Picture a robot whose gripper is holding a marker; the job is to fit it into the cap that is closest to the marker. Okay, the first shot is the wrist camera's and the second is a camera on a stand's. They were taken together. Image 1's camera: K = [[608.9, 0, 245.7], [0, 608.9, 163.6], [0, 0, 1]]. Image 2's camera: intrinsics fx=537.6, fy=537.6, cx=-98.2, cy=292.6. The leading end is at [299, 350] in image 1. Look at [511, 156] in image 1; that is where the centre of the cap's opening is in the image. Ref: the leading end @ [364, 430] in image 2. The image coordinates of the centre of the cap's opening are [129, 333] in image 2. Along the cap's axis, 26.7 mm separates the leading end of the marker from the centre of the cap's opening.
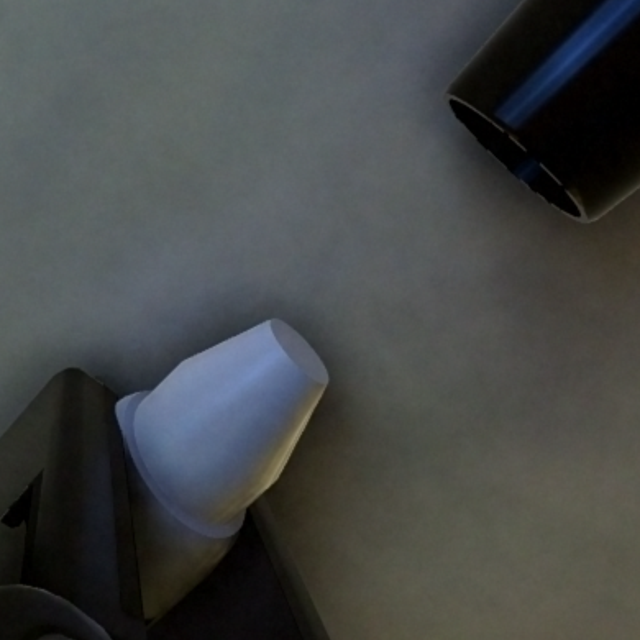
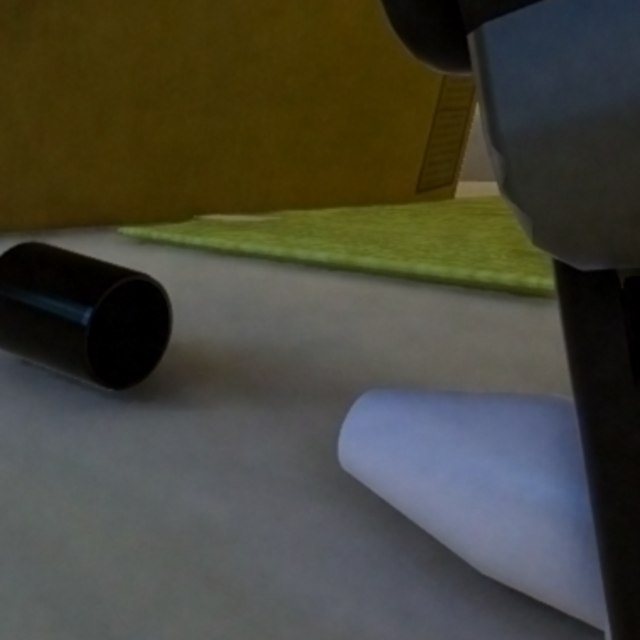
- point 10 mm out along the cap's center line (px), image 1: [427, 235]
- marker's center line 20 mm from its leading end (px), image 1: [162, 481]
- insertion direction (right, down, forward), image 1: [0.69, -0.71, -0.16]
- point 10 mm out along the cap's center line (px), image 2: [197, 356]
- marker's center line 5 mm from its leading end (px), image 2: [435, 455]
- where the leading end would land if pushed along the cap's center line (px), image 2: [132, 346]
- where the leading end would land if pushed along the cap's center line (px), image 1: [505, 156]
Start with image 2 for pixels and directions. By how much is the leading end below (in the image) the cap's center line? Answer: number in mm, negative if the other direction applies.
1.5
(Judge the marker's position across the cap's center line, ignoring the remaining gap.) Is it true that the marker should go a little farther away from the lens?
No
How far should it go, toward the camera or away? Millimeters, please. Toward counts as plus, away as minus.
+1.4 mm
